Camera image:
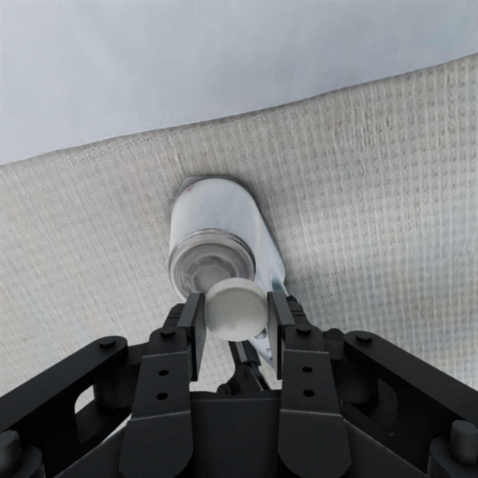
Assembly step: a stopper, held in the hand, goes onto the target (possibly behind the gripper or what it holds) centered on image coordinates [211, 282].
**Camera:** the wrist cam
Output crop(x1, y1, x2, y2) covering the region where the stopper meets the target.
crop(160, 200, 320, 360)
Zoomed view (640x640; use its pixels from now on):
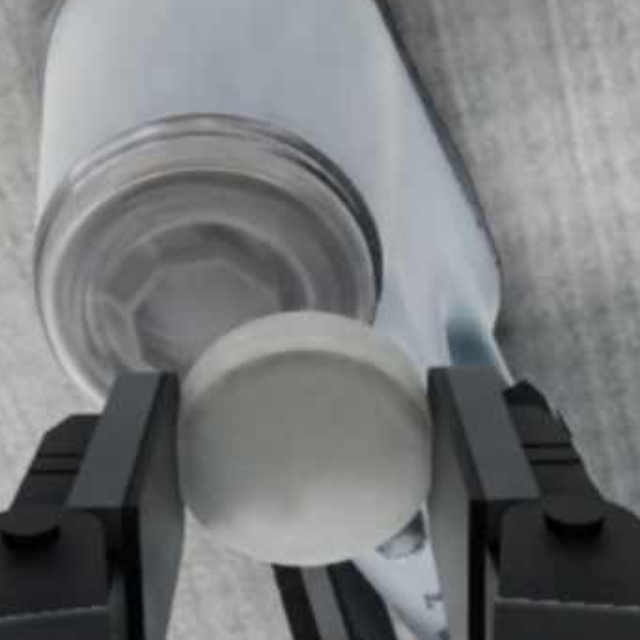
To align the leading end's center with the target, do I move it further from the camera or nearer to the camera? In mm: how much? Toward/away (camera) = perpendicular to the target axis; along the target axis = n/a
13 mm further
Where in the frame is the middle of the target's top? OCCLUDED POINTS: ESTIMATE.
x=203, y=329
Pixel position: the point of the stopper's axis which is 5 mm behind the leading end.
x=304, y=446
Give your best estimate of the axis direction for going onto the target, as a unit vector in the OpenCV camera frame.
[-0.03, -0.41, 0.91]
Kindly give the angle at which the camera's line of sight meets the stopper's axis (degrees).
35
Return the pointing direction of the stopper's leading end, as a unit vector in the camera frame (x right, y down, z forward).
[-0.02, -0.40, 0.92]
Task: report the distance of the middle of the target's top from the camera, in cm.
20.7 cm
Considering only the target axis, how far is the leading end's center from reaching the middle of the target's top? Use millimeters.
41 mm
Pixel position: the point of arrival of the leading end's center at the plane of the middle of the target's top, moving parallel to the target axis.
x=299, y=257
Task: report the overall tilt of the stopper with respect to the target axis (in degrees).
1
